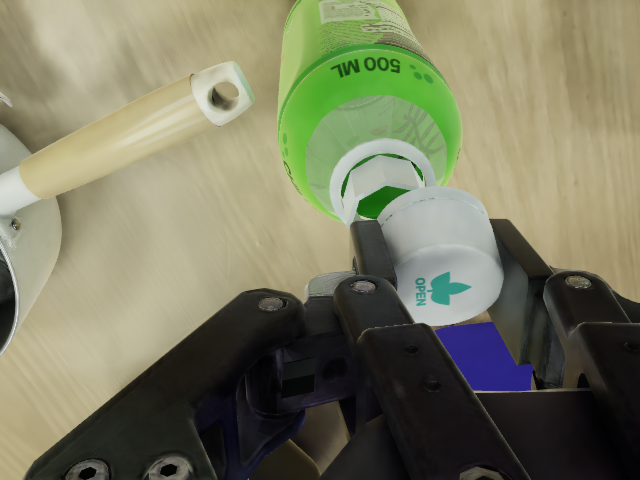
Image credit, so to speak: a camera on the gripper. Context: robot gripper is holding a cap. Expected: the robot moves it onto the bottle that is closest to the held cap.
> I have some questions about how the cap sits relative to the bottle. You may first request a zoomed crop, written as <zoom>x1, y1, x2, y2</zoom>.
<zoom>310, 110, 550, 350</zoom>
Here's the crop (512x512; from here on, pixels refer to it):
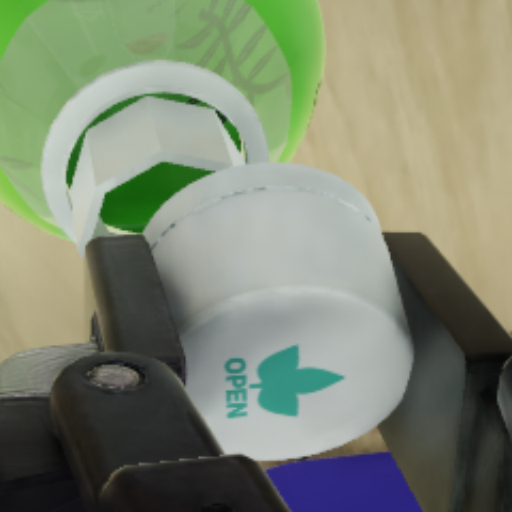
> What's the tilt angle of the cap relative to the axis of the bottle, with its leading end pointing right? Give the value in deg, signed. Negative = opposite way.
5
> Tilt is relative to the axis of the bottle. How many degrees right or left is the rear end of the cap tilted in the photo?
5° left.
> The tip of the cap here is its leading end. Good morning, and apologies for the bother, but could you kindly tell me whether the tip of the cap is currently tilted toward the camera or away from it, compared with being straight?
Toward
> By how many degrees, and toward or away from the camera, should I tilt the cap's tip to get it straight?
13 degrees, away from the camera.
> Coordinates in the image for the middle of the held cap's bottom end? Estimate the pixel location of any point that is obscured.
[257, 253]
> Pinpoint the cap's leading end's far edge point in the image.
[280, 331]
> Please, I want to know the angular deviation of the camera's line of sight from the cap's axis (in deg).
45
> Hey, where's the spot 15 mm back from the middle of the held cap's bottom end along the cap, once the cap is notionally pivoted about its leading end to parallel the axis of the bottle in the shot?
[280, 320]
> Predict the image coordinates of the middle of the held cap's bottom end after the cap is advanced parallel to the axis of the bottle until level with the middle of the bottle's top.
[242, 212]
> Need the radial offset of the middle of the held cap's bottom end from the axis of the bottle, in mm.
10
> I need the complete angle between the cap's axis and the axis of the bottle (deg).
14
